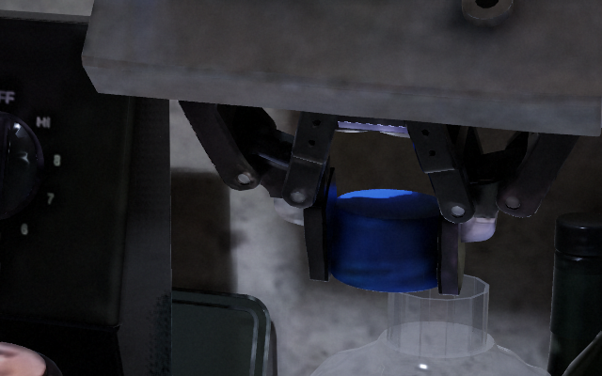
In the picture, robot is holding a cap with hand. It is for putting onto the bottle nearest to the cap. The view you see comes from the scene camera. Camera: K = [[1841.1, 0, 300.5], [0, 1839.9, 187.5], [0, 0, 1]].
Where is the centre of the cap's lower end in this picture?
[389, 275]
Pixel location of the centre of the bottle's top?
[439, 285]
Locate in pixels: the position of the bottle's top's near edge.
[439, 300]
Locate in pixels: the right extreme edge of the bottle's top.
[490, 287]
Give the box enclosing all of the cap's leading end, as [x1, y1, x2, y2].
[330, 257, 448, 293]
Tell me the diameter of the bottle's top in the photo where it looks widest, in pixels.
100 px
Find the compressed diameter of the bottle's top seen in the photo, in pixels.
29 px
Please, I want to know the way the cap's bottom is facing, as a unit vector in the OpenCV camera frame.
[-0.03, 0.97, 0.26]
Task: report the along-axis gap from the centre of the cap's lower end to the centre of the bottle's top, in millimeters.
5.3 mm
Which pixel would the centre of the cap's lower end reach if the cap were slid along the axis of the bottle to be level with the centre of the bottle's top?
[388, 289]
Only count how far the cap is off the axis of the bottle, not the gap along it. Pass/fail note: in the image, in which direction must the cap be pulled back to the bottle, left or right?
Right
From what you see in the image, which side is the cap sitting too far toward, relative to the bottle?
The left
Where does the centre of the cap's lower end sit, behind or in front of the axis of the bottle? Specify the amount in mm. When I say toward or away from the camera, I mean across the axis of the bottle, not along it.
in front, 7.7 mm
